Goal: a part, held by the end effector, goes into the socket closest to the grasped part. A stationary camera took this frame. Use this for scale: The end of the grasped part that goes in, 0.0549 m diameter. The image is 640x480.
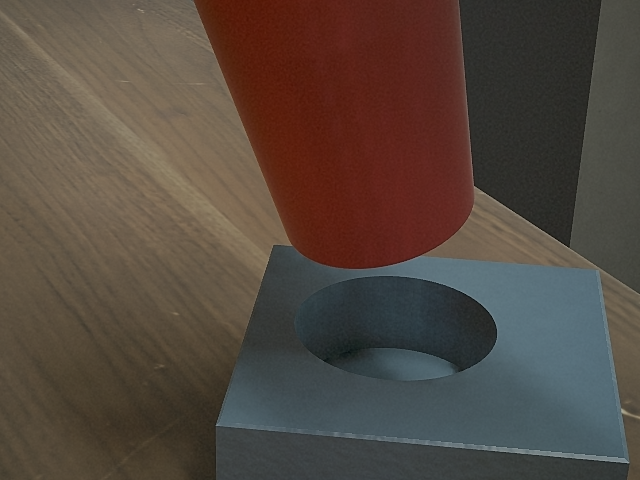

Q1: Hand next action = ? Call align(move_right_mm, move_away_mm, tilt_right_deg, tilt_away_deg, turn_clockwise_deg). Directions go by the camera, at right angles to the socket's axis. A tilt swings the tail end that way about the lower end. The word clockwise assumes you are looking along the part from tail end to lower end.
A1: align(6.2, 5.2, 13, 10, 0)
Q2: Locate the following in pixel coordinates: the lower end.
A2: (379, 210)
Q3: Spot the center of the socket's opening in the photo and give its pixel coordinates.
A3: (395, 324)
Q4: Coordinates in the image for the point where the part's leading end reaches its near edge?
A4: (379, 269)
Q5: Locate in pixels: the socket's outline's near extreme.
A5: (393, 380)
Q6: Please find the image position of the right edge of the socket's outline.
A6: (497, 331)
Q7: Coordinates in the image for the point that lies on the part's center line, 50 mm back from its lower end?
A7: (340, 45)
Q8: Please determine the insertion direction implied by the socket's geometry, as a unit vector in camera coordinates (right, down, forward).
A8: [-0.03, 0.89, 0.46]
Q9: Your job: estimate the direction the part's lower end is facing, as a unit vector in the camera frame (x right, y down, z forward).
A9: [0.21, 0.79, 0.57]
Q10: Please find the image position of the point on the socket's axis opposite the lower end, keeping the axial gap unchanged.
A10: (403, 203)
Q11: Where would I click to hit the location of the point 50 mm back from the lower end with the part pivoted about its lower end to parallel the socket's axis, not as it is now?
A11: (389, 29)
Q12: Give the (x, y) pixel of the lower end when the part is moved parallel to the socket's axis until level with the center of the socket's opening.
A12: (372, 332)
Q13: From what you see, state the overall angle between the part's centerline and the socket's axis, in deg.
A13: 17 degrees
